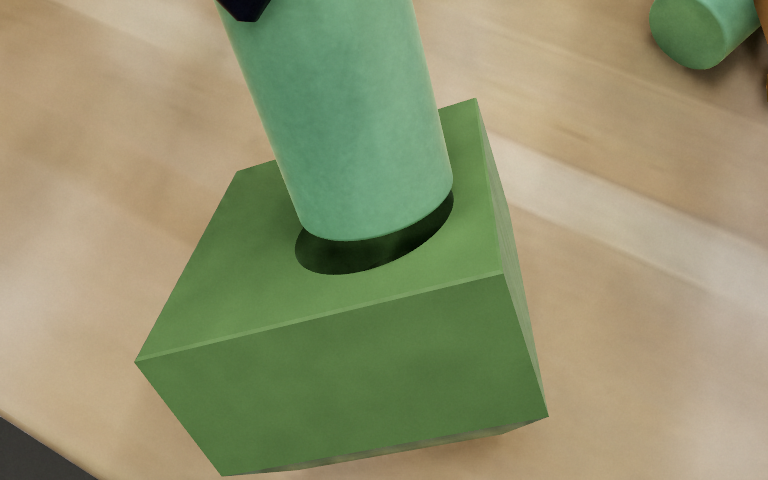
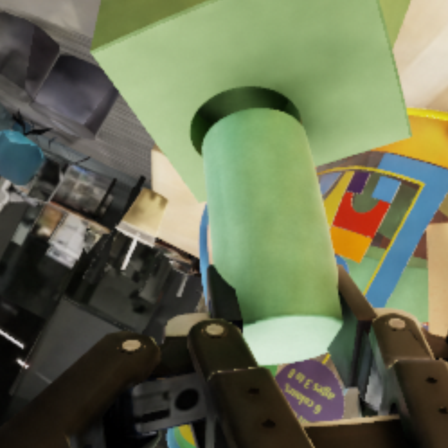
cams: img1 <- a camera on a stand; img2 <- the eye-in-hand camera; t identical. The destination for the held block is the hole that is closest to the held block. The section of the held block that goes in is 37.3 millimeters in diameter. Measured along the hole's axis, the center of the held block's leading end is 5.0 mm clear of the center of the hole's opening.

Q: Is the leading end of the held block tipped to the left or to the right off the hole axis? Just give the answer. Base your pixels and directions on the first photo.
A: left

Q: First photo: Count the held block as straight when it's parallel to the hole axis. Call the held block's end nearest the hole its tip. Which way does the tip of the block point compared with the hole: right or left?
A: Left

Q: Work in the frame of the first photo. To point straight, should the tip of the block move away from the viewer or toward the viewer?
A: toward

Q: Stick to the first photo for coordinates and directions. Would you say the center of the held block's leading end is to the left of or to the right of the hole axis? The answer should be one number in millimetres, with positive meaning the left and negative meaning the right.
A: -3

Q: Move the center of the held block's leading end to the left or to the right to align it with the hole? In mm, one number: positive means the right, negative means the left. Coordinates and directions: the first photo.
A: -3
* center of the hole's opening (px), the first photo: (372, 220)
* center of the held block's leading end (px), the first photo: (375, 197)
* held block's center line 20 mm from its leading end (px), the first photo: (351, 120)
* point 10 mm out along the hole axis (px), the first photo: (357, 185)
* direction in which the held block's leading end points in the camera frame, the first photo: [0.26, 0.80, 0.53]
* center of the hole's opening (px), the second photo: (246, 131)
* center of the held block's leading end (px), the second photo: (254, 144)
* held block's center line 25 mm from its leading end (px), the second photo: (263, 202)
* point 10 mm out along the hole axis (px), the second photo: (249, 151)
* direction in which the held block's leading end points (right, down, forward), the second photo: [-0.02, -0.83, 0.55]
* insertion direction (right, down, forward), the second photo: [0.01, -0.79, 0.62]
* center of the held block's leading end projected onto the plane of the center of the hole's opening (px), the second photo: (253, 135)
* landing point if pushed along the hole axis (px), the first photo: (383, 214)

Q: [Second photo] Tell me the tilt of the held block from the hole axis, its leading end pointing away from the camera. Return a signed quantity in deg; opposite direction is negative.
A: -5

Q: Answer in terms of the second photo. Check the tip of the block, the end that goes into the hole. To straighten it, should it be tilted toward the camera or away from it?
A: Away from it
